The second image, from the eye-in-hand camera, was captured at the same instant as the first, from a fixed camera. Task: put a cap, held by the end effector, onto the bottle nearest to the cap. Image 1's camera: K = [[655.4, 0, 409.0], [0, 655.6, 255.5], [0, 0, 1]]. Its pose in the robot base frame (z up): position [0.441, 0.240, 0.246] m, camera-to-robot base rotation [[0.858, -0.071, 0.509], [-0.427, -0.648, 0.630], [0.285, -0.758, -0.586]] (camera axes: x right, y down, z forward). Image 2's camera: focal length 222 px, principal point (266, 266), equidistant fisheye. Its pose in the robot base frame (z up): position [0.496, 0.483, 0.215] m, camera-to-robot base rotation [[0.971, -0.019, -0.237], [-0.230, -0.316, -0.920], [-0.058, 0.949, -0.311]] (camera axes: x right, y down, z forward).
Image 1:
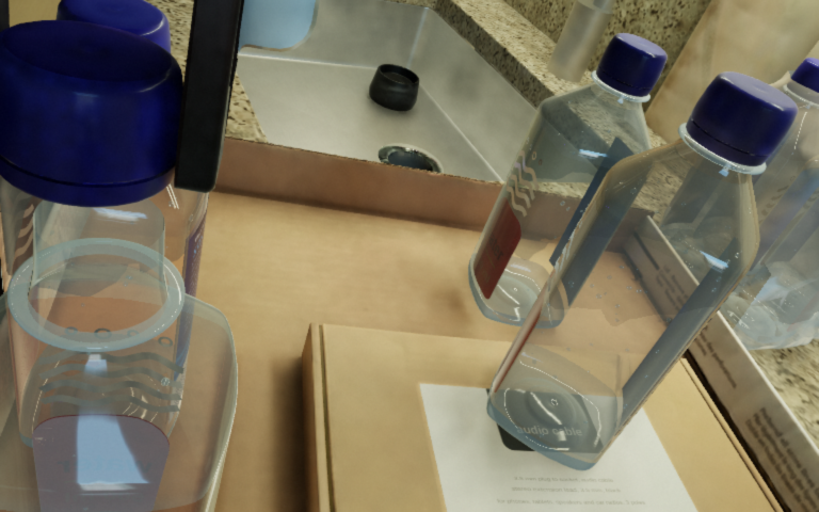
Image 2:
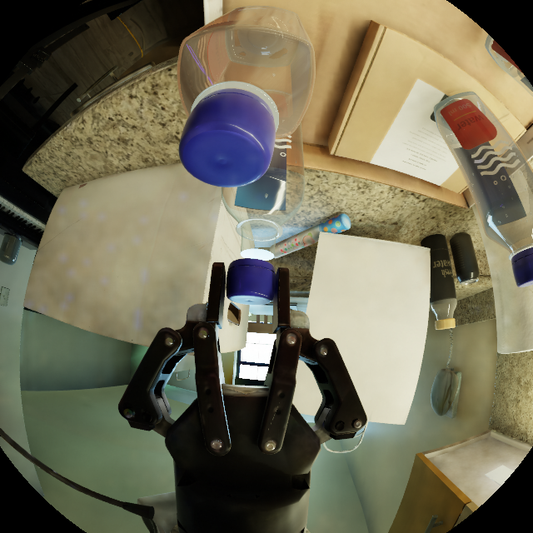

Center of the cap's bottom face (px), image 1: (89, 164)
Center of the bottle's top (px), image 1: (101, 218)
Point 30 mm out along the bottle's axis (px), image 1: (103, 74)
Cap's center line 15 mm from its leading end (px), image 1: (90, 88)
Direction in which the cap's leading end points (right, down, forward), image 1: [-0.28, 0.80, 0.53]
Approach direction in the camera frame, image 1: [-0.28, 0.76, 0.59]
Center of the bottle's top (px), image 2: (257, 255)
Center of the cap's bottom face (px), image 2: (252, 267)
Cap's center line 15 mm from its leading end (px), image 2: (250, 289)
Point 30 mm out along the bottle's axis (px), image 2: (254, 299)
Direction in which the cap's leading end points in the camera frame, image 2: [0.05, -0.93, 0.37]
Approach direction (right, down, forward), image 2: [0.06, -0.95, 0.31]
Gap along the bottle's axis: 9.7 mm
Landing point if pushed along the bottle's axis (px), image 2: (253, 253)
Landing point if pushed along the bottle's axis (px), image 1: (89, 206)
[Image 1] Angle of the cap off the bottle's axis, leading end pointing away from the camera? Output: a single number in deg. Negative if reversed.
-4
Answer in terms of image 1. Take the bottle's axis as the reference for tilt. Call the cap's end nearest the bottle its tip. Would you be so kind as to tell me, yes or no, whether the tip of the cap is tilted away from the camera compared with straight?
No
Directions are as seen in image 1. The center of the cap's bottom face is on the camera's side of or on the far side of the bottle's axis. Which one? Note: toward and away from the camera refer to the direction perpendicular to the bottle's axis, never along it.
Far side
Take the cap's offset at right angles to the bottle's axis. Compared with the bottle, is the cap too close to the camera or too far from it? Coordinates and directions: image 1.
Too far
